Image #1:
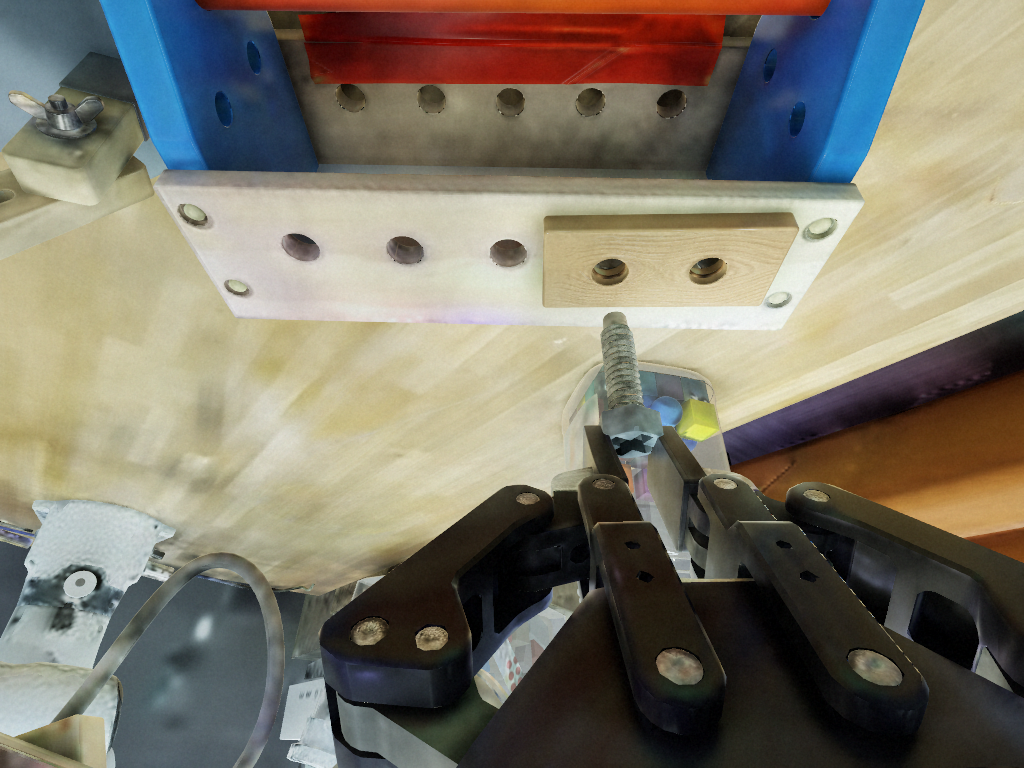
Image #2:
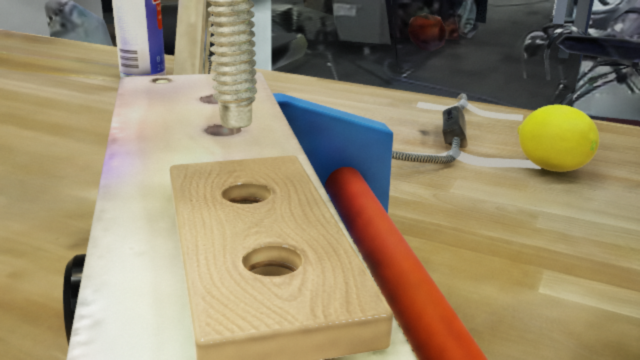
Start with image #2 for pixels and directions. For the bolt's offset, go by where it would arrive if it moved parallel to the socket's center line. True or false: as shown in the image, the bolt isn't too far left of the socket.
False
